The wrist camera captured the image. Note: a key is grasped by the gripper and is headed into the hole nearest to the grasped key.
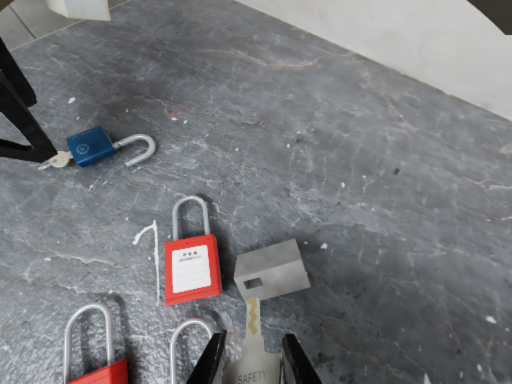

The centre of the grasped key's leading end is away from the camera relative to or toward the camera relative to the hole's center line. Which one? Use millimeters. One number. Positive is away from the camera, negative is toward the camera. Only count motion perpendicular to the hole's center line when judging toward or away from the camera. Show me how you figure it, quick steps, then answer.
Leading end at (252, 299), hole at (253, 283)
Gap along the axis ≈ 20.3 mm
Pushed straight in, it lands at (253, 274)
Its miss has a component of 9.0 px toward the camera
Scale that way ≈ 1.23 px/mm
Offset = 9.0 / 1.23 = 7.3 mm
Answer: -7.3

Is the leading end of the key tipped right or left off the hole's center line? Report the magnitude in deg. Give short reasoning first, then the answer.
Leading end at (252, 299)
30 mm back along its center line: (252, 355)
If it were straight, that would be at (250, 354)
The difference has a component of 1.9 px right
At about 2.32 px/mm, that's 1.9 / 2.32 = 0.8 mm
Its tail end leans asin(0.8 / 30) = 2° that way, so its leading end points left
Answer: Left, 2°

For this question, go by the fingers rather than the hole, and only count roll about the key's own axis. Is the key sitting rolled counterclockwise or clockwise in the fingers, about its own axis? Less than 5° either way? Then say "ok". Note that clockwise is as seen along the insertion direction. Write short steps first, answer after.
Across its leading end, its midline runs from (247, 300) to (258, 297)
Square in the fingers, that would run from (246, 299) to (258, 299)
So it's rolled about 18° counterclockwise
Answer: Counterclockwise
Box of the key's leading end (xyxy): [246, 296, 259, 302]
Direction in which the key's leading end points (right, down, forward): [-0.01, -0.32, 0.95]
